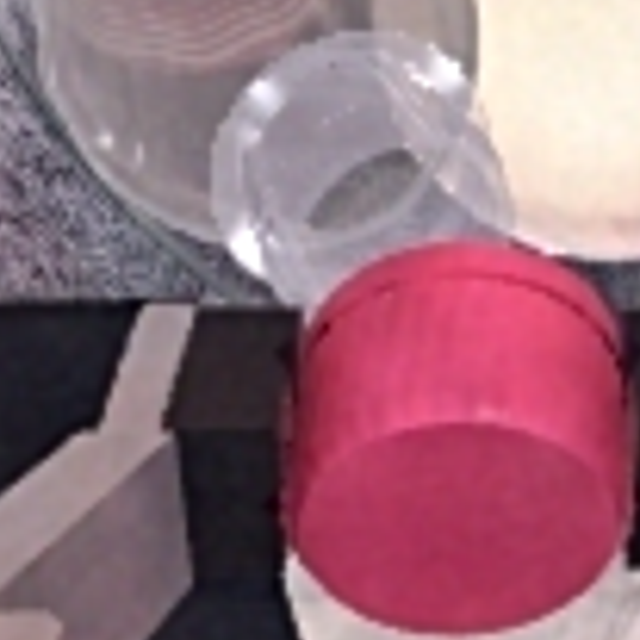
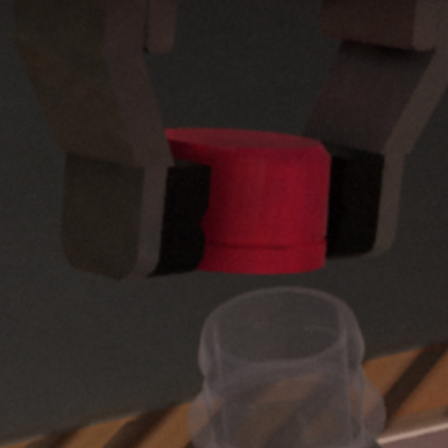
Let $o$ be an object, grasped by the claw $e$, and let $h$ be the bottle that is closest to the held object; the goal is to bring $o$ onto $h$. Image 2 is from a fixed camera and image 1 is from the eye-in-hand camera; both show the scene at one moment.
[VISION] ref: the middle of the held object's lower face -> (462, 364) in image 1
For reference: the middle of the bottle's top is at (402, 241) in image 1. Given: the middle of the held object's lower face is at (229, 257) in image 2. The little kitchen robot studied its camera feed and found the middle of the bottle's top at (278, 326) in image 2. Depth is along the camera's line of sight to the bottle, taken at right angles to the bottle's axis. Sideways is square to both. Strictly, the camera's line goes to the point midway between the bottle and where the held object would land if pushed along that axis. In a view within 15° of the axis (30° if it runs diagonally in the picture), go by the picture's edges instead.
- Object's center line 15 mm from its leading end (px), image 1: (459, 493)
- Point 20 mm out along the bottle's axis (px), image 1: (470, 351)
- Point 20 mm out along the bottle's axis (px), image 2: (270, 219)
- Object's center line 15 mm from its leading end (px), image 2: (235, 164)
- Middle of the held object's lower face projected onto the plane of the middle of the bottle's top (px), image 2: (234, 316)
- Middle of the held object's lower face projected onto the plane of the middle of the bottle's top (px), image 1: (425, 303)
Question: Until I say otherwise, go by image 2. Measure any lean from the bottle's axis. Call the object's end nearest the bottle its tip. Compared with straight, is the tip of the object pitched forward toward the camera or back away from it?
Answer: The tip is pitched forward toward the camera.
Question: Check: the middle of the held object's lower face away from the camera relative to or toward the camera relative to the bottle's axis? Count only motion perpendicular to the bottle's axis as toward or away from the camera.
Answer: Away
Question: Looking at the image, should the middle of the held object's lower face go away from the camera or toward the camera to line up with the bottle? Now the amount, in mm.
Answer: Toward, 4.3 mm
